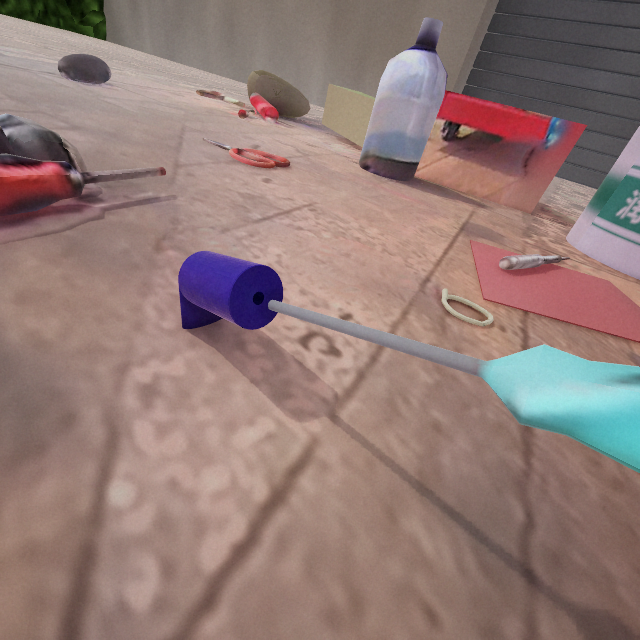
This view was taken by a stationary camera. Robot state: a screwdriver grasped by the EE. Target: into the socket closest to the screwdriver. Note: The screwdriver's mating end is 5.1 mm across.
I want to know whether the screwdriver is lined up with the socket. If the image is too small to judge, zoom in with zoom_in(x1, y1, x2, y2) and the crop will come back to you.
zoom_in(230, 250, 330, 350)
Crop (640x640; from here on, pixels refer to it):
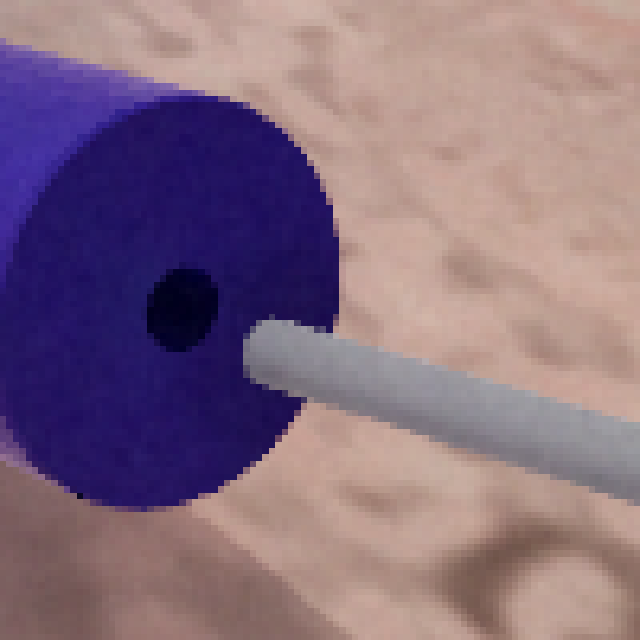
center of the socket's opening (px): (182, 309)
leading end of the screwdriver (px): (269, 351)
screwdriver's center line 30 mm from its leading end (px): (567, 442)
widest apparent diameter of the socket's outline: 88 px
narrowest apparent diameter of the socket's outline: 69 px
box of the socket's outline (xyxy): [145, 265, 218, 352]
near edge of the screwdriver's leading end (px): (245, 342)
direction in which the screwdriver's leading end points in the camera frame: [-0.76, -0.23, 0.60]
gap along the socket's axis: 8 mm
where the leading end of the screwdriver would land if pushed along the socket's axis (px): (203, 327)
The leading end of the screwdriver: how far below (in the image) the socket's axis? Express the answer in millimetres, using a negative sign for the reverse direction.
1
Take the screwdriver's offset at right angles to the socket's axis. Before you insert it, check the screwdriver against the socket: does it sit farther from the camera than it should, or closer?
Farther
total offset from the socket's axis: 3 mm
